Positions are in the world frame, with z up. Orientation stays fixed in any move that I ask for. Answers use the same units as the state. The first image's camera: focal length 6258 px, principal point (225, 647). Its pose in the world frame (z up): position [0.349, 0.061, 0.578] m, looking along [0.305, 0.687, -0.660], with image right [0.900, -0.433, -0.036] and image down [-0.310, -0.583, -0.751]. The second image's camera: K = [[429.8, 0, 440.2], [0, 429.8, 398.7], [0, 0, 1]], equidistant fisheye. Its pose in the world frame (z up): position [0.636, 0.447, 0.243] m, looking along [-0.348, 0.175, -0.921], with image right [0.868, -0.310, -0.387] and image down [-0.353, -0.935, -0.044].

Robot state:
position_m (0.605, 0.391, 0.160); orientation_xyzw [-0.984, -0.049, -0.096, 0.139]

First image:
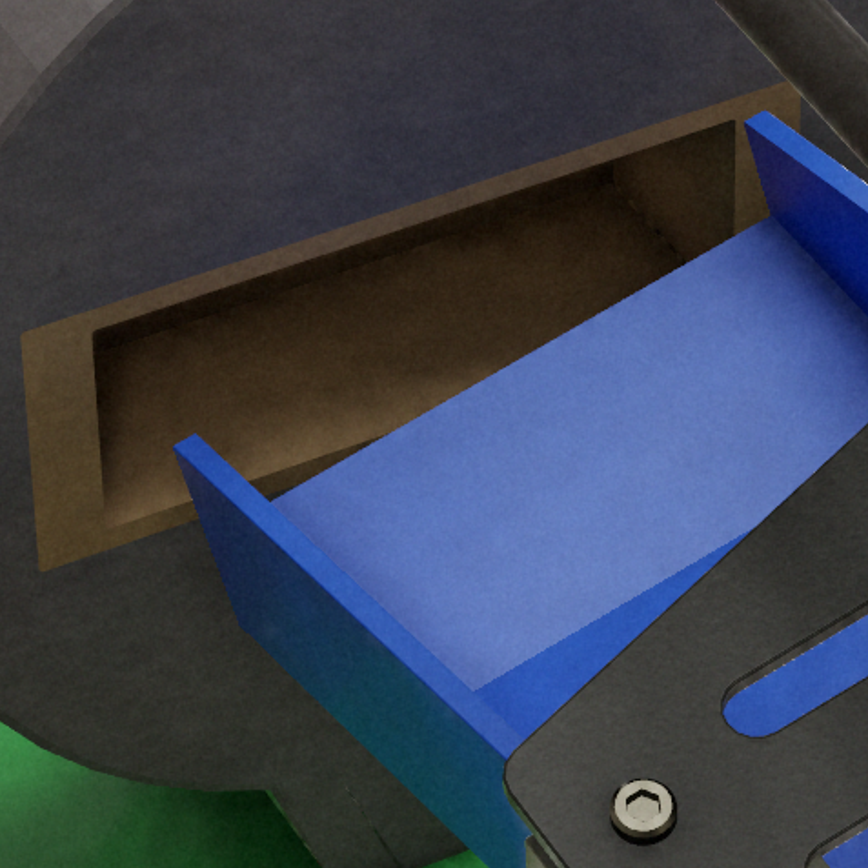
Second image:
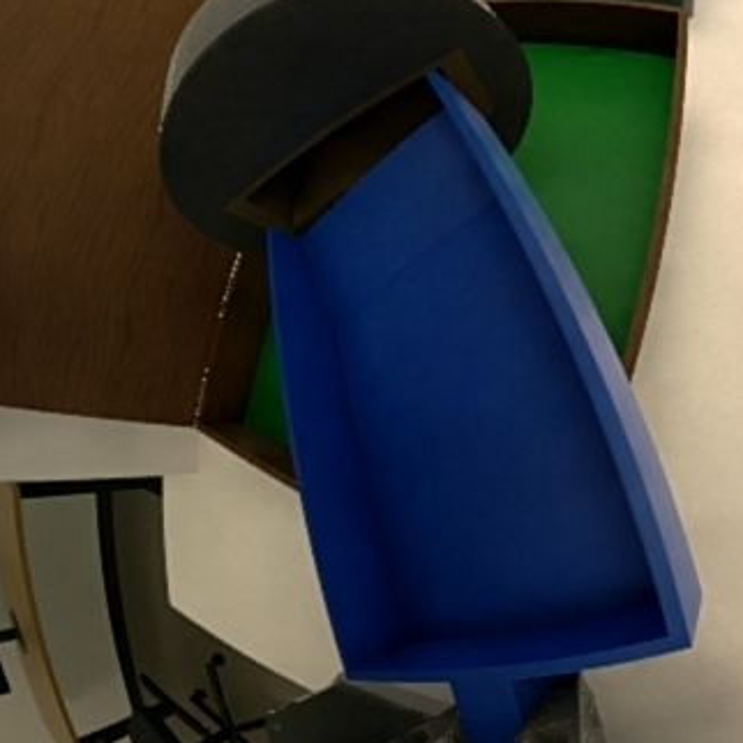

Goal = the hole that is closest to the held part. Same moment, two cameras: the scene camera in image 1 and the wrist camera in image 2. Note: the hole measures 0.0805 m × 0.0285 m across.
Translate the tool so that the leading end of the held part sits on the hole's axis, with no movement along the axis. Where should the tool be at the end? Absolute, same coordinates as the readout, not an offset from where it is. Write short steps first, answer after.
Now at (0.605, 0.391, 0.160)
Move by (-0.003, 0.000, -0.002)
x: 0.605 - 0.003 = 0.602
y: 0.391 + 0.000 = 0.391
z: 0.160 - 0.002 = 0.158
Answer: (0.602, 0.391, 0.158)
